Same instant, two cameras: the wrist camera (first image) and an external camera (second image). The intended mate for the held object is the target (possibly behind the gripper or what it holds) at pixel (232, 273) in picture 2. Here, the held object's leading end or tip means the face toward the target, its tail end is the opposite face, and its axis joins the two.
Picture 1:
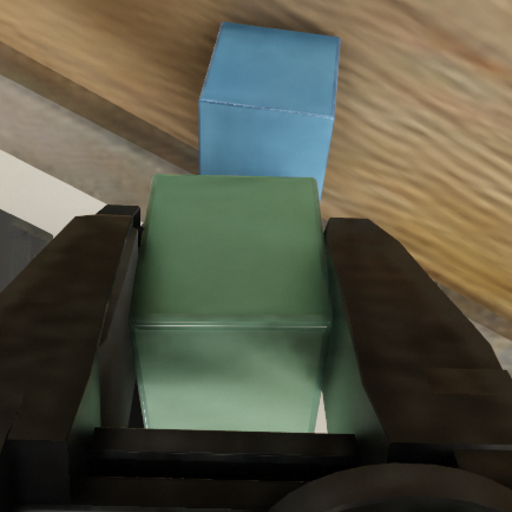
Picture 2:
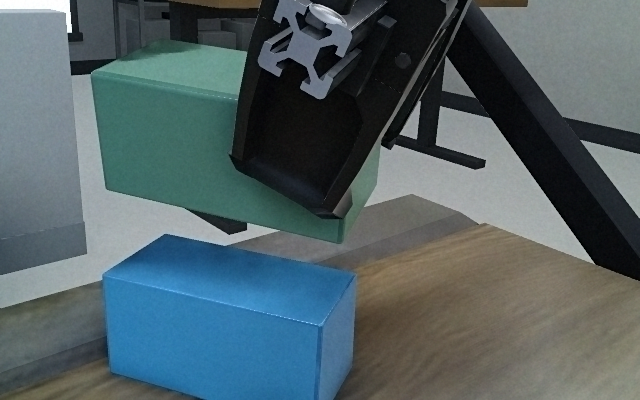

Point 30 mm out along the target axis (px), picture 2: (232, 162)

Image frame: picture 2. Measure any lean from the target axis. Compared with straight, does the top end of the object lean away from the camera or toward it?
toward

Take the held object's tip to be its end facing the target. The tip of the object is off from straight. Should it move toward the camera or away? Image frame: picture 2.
toward
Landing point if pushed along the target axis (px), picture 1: (251, 192)
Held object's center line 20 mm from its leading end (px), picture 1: (231, 370)
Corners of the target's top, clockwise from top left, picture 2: (98, 273), (165, 232), (360, 272), (321, 326)
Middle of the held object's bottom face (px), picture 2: (244, 188)
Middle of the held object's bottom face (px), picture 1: (233, 277)
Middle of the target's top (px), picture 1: (258, 200)
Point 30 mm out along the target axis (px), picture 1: (235, 314)
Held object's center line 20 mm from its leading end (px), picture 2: (243, 113)

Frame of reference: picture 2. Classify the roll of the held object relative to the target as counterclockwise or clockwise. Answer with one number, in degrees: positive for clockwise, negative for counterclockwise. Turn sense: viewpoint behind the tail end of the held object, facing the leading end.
-1.7

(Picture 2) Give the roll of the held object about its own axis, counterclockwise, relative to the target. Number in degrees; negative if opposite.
1.7

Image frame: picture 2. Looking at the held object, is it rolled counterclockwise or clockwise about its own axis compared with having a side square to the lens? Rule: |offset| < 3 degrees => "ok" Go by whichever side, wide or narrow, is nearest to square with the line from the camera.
Clockwise

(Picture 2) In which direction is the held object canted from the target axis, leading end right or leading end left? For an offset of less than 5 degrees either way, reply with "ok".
ok
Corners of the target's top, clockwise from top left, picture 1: (196, 97), (337, 117), (307, 281), (198, 262)
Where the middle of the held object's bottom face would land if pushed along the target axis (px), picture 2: (243, 272)
